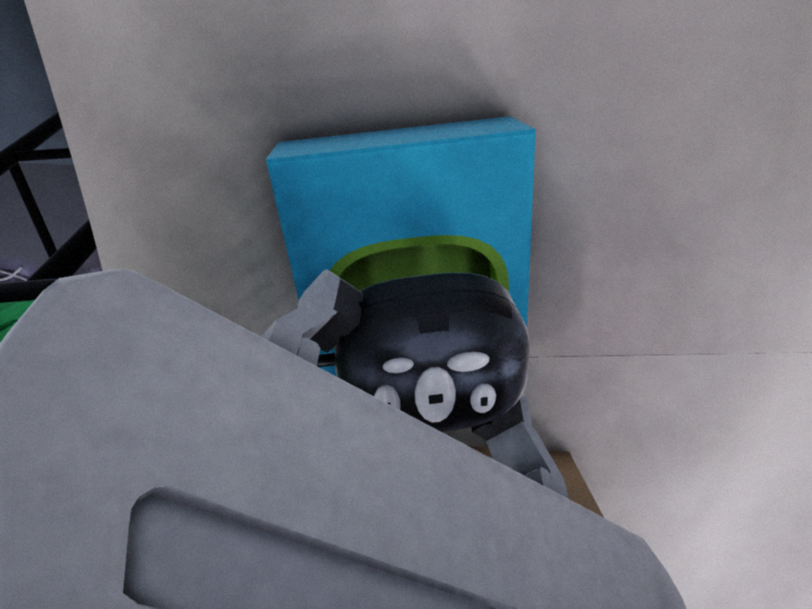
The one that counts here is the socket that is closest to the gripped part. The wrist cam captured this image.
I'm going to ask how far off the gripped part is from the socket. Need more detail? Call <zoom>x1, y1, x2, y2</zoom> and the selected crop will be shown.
<zoom>250, 140, 610, 500</zoom>
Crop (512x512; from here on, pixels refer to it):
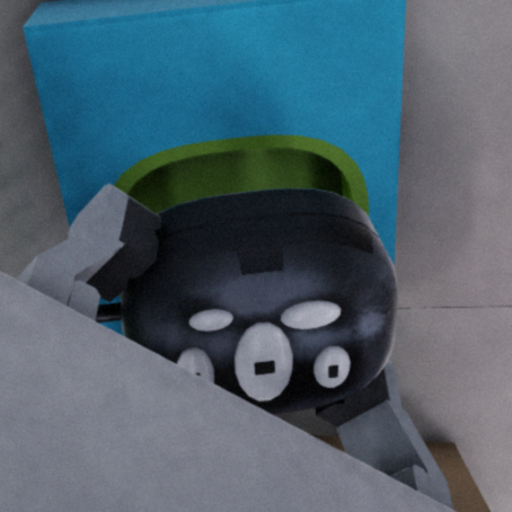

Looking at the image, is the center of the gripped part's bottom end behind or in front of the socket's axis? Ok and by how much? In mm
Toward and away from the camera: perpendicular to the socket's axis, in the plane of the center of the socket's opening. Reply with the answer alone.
In front, 0.9 mm

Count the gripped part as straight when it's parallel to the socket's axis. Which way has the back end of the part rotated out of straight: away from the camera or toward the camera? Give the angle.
Away from the camera, 4.0°

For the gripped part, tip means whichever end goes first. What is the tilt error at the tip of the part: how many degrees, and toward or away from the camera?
4.0° toward the camera

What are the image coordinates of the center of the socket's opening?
(238, 241)

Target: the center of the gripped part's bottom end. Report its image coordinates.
(250, 276)

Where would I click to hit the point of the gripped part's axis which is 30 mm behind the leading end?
(268, 356)

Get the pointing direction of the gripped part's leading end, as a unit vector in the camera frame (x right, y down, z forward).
[-0.10, -0.55, 0.83]

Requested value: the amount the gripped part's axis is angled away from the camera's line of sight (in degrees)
37.9 deg

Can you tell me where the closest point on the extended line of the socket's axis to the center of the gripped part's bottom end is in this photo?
(247, 280)

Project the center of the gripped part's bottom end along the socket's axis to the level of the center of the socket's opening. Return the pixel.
(241, 238)

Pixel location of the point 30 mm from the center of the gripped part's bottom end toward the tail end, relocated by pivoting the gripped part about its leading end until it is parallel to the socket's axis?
(268, 349)

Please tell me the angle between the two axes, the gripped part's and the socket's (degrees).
4.0 deg
